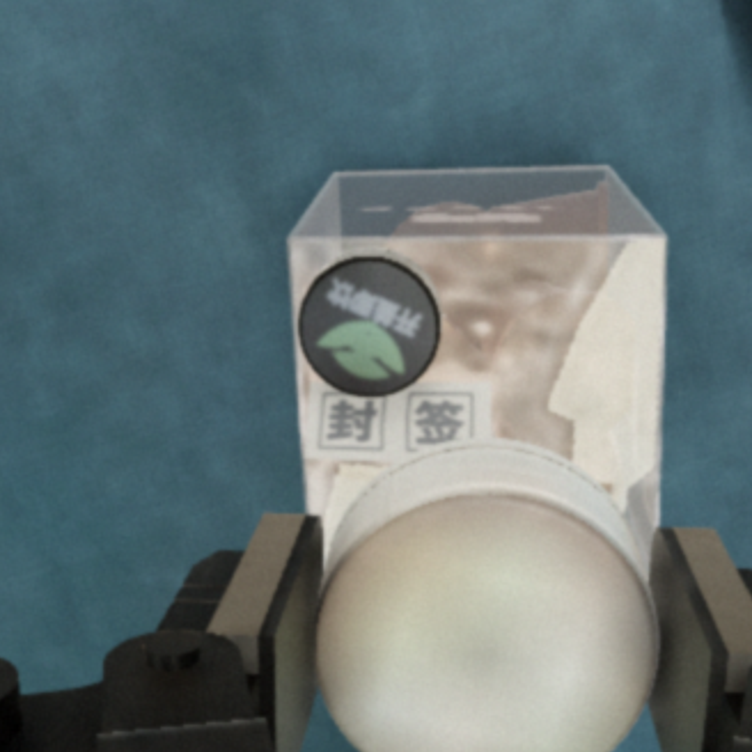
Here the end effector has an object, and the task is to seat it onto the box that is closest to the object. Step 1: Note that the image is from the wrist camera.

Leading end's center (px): (482, 587)
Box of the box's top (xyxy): [285, 226, 670, 592]
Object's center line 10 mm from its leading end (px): (484, 621)
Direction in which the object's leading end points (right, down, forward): [0.02, -0.33, 0.94]
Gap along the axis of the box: 120 mm
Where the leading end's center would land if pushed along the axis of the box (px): (469, 347)
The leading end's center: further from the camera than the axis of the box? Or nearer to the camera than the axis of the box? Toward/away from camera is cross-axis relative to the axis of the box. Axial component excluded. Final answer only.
Nearer
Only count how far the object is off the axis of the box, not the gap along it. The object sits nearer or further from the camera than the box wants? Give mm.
Nearer, 17 mm.
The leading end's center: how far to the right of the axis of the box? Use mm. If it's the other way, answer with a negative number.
-1
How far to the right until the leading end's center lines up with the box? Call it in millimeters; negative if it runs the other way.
1
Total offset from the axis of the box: 17 mm
